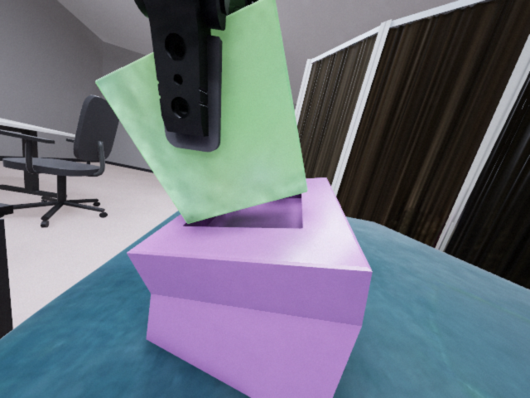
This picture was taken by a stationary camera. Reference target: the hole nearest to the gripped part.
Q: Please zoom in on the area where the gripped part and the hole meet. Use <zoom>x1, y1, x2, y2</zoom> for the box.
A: <zoom>110, 40, 350, 280</zoom>
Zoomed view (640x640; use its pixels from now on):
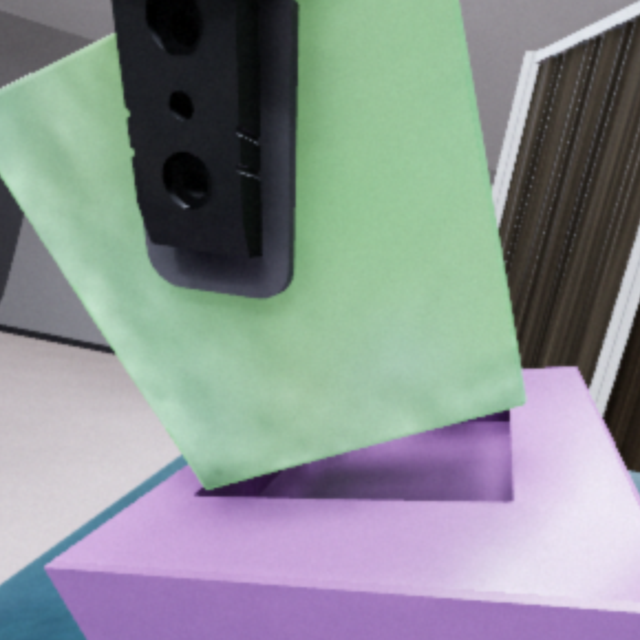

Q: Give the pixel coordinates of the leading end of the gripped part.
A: [374, 394]

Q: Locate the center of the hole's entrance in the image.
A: [381, 428]

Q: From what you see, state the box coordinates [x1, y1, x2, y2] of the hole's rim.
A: [187, 382, 512, 502]

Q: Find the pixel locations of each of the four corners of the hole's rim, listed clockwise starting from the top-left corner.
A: [187, 496], [316, 392], [512, 382], [512, 502]

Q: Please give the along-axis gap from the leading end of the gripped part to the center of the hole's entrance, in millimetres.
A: 10 mm

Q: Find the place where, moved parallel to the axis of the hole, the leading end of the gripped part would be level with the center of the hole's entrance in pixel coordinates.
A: [380, 427]

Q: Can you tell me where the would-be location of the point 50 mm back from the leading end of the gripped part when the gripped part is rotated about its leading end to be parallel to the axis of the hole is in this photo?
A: [339, 185]

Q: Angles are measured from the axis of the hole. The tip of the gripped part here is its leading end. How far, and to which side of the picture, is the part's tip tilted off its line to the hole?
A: 10° to the right

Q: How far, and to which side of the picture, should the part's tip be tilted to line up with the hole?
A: 10° to the left

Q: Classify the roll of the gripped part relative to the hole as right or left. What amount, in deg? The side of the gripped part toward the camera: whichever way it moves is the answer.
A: Right, 10 degrees
